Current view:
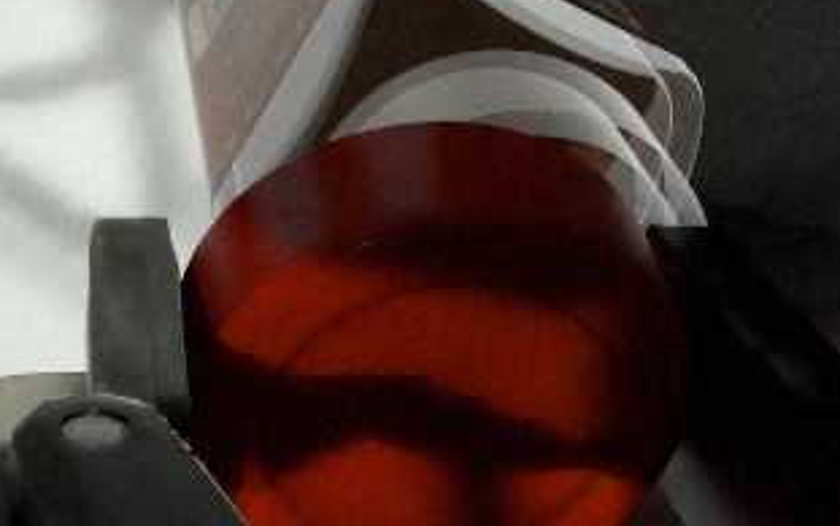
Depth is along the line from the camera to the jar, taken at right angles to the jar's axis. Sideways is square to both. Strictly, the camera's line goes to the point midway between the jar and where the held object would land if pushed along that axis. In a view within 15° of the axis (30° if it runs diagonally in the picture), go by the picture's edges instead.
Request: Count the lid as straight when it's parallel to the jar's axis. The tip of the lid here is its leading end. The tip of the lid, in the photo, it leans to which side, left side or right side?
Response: right
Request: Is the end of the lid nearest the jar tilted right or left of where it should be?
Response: right
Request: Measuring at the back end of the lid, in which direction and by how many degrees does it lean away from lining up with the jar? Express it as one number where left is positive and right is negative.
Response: +4°
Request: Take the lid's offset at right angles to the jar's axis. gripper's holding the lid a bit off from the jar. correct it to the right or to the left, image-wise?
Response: to the right
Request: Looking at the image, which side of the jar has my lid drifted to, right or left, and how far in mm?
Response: Left, 10.0 mm
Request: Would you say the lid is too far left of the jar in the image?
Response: Yes
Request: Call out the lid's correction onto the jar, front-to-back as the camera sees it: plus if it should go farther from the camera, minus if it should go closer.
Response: +6.4 mm
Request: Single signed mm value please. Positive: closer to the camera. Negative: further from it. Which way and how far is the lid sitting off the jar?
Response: 6.4
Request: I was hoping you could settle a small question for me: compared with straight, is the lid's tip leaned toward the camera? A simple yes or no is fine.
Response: Yes
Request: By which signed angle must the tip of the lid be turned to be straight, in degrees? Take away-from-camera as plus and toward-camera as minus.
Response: +9°
